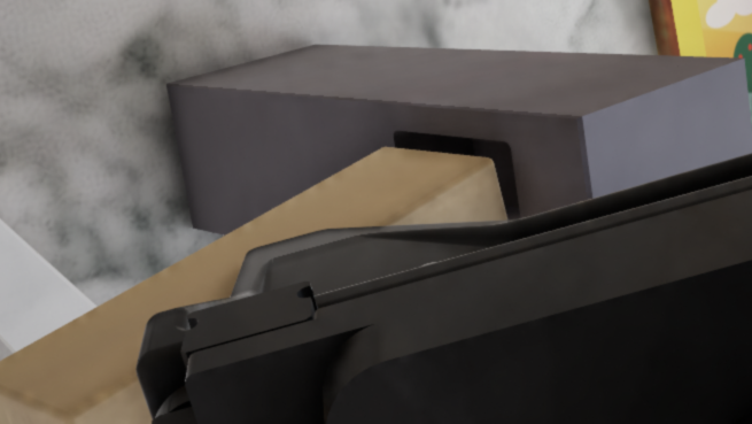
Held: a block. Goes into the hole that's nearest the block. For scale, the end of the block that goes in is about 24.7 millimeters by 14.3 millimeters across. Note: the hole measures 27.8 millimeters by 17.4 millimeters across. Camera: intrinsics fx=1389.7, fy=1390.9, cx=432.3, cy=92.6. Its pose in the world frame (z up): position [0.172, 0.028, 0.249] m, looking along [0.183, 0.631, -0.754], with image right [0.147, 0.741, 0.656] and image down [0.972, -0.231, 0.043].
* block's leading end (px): (448, 191)
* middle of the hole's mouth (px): (456, 188)
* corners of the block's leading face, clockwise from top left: (383, 144), (495, 155), (516, 242), (405, 224)
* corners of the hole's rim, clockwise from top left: (392, 130), (510, 142), (525, 252), (408, 230)
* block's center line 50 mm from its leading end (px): (194, 347)
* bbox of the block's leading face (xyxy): [383, 144, 516, 242]
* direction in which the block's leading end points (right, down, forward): [0.68, -0.37, 0.63]
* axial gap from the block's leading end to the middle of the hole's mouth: 3.4 mm
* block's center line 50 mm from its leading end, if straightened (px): (171, 295)
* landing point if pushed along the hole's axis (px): (463, 185)
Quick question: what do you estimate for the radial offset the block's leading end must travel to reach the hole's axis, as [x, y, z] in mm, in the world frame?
[0.7, 0.0, -1.9]
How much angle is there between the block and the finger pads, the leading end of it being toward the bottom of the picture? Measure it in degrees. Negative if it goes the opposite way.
0.0
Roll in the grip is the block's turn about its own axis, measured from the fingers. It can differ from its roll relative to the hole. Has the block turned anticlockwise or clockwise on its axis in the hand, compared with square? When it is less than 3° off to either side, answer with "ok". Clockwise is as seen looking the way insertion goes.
ok
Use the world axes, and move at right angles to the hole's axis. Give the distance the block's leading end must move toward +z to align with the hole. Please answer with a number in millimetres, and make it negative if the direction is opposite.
-1.9
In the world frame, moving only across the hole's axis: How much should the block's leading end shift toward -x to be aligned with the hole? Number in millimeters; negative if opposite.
-0.7
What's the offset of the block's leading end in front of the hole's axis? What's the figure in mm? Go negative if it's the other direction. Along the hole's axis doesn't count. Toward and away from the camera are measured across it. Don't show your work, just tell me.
+2.0
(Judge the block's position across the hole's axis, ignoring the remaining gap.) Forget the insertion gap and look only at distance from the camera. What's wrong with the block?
Too close to the camera.
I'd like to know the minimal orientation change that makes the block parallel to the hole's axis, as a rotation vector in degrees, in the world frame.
[3, 0, -8]
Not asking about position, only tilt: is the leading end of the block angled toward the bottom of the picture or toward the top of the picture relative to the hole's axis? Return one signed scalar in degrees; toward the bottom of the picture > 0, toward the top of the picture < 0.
-8.5
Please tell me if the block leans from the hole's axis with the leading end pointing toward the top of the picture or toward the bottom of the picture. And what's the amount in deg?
up, 8.5°
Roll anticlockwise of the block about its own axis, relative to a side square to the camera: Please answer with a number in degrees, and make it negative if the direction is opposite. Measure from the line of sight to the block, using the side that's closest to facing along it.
-26.4
